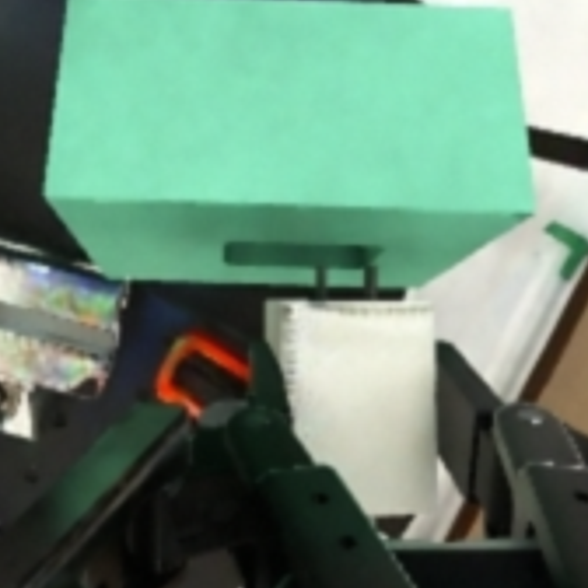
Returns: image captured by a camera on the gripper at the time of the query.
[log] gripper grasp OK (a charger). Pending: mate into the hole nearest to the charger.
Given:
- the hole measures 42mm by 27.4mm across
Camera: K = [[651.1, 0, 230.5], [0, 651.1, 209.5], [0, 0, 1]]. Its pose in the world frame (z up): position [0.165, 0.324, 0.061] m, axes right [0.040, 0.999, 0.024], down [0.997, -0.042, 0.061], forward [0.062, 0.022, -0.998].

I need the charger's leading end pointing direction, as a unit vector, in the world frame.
[-0.98, 0.05, -0.19]
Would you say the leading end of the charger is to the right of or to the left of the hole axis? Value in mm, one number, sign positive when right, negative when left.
+11.9
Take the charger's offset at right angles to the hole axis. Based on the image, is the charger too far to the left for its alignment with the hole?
No
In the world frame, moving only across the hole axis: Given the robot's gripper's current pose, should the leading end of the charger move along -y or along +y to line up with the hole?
-y
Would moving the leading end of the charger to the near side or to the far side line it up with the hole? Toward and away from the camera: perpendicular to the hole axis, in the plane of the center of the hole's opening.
Far side
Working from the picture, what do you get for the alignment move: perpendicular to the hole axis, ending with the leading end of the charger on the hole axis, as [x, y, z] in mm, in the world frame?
[4.9, -9.8, -14.4]
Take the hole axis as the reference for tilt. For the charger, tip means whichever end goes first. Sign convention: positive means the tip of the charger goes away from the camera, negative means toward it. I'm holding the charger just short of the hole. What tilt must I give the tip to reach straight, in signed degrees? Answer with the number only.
11
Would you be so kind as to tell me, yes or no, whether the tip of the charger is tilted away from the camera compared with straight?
No
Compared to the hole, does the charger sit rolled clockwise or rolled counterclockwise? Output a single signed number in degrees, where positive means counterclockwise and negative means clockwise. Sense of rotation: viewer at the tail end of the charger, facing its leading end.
-7
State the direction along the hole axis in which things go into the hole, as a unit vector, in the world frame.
[-0.93, 0.07, -0.37]
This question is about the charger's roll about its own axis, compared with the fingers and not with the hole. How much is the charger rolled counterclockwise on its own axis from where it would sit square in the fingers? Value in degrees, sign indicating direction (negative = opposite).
-6
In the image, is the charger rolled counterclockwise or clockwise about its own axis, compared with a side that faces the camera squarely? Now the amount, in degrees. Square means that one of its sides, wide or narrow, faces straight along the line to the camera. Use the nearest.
Clockwise, 18°
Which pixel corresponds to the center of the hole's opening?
[299, 256]
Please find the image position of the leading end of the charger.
[345, 264]
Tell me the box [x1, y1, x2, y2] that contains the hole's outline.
[222, 240, 388, 270]
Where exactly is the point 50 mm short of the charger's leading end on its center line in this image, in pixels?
[348, 473]
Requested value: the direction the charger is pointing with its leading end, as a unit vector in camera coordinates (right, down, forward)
[0.01, -0.99, 0.13]
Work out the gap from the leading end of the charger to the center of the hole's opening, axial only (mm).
5.6 mm
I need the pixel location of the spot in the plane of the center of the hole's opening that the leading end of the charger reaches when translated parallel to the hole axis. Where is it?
[345, 243]
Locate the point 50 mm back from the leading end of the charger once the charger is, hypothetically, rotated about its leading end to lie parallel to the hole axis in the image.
[351, 481]
